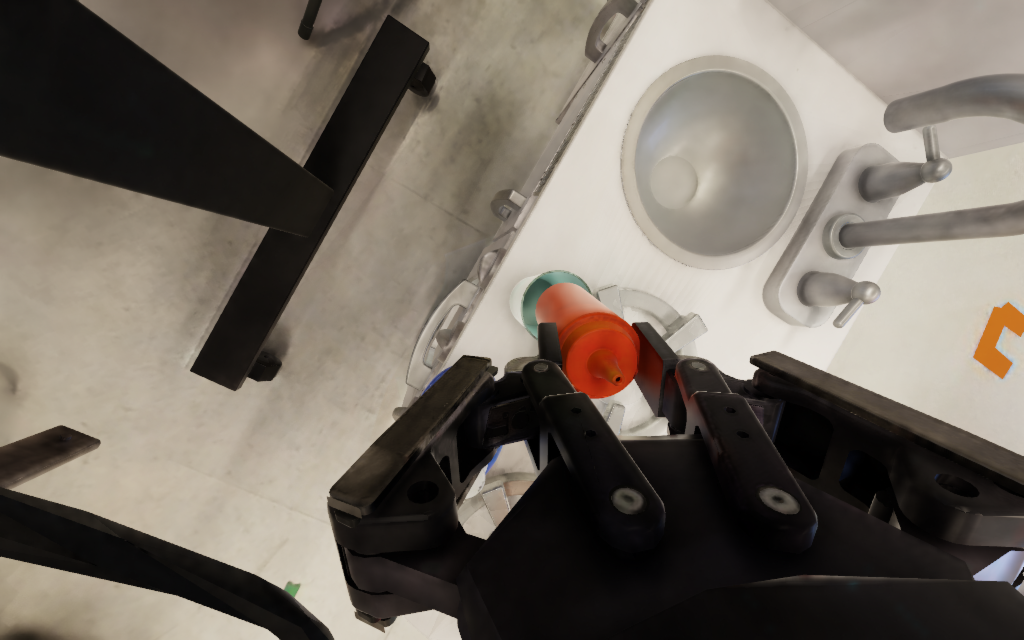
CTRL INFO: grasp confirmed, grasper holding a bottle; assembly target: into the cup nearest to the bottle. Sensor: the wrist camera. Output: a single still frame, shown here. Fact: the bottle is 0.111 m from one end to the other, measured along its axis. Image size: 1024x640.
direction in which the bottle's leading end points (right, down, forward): [-0.03, -0.23, 0.97]
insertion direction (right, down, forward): [-0.17, -0.11, 0.98]
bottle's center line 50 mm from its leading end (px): [580, 333]
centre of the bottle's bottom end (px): [564, 311]
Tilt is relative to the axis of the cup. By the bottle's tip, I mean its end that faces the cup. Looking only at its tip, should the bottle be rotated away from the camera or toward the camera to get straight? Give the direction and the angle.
Toward the camera, 5°
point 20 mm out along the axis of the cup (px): [568, 311]
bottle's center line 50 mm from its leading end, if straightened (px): [595, 320]
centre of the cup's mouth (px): [558, 308]
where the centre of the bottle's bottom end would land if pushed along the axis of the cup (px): [558, 309]
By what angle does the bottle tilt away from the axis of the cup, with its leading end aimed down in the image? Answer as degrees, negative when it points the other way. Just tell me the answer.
-9
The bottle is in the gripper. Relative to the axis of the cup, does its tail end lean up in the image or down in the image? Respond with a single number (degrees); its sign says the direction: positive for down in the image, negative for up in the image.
9
